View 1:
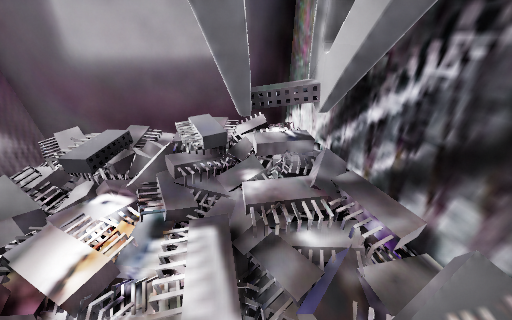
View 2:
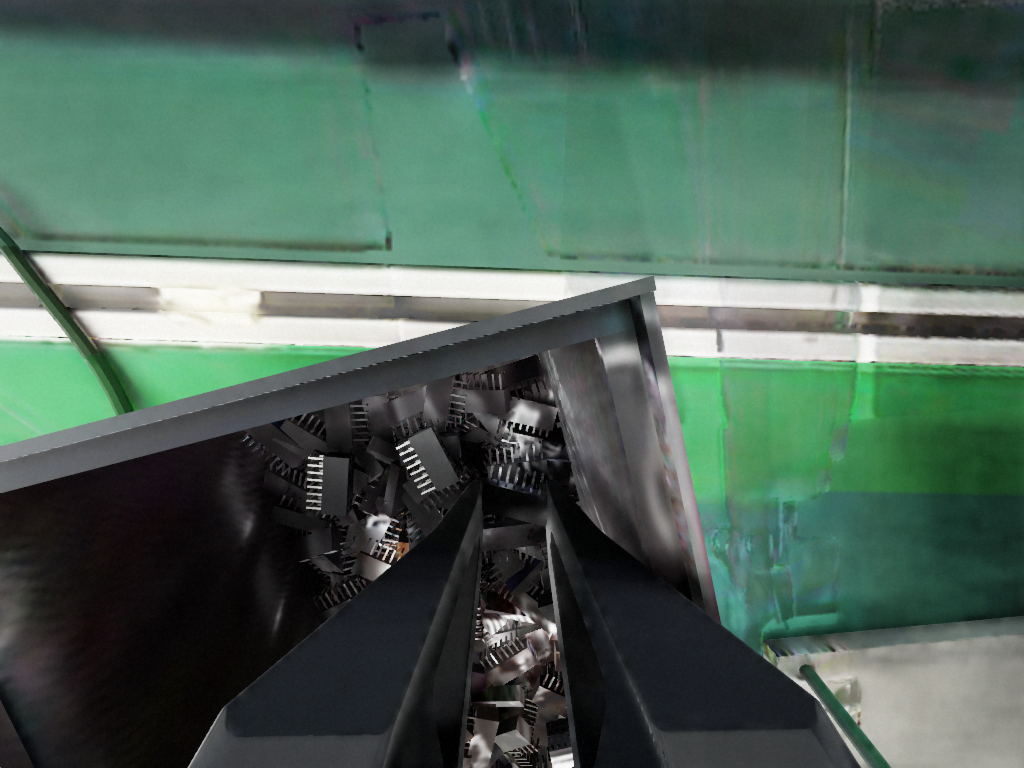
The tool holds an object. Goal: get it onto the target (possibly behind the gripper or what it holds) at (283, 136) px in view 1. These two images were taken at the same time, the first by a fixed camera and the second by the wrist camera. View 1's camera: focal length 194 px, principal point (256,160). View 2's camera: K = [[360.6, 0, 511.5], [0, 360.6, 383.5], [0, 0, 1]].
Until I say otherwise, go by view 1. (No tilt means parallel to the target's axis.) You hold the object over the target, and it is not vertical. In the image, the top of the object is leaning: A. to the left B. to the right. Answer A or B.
A
